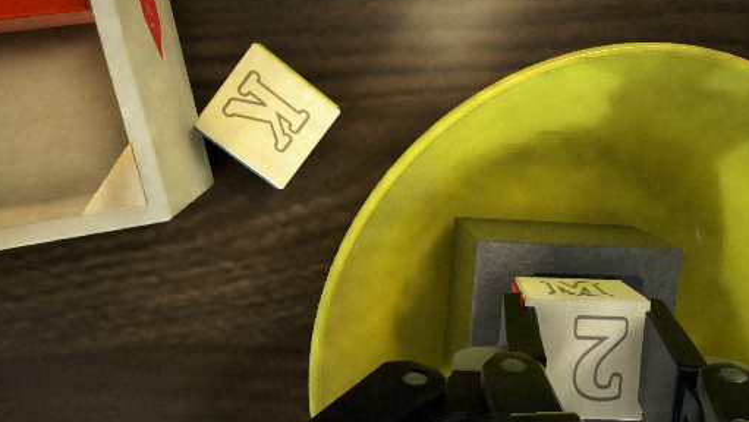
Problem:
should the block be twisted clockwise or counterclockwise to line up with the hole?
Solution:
clockwise

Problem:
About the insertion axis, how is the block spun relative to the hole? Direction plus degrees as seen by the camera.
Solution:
CCW 2°

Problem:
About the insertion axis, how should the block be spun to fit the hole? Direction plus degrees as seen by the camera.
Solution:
CW 2°

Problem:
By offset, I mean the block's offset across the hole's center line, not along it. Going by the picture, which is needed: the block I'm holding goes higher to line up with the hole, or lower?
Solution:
lower

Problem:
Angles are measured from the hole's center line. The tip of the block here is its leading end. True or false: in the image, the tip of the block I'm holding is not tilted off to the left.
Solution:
True

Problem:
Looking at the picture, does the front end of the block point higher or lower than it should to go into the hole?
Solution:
lower

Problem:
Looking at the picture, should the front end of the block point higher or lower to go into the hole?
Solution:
higher

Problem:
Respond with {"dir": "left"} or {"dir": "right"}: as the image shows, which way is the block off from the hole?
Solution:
{"dir": "left"}
